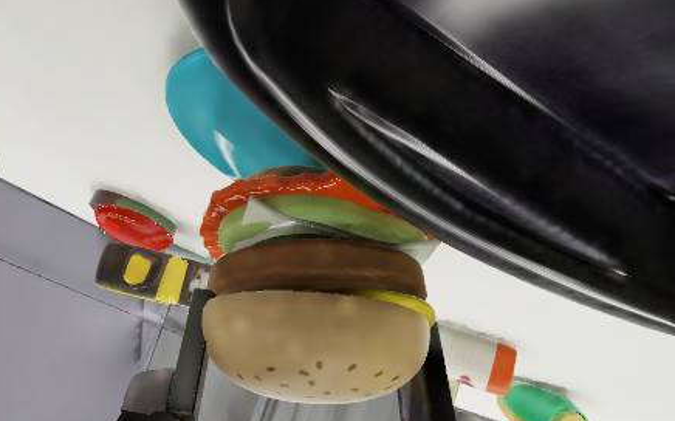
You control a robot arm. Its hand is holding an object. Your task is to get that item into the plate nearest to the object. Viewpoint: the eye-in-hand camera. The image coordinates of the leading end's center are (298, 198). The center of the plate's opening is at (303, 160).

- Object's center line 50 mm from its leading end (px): (294, 343)
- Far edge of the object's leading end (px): (289, 226)
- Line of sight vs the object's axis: 60°
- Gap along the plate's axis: 8 mm
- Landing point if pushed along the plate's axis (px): (306, 179)
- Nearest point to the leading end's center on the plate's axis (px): (294, 181)
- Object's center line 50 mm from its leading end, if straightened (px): (243, 333)
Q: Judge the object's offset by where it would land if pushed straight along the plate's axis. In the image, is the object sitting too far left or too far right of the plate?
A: Right
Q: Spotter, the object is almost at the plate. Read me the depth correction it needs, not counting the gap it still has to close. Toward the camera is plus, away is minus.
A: +13 mm
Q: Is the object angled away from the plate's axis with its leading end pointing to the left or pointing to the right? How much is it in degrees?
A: Left, 18°
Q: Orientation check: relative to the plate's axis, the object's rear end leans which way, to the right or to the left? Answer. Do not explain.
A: Right
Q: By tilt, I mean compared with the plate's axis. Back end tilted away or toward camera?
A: toward
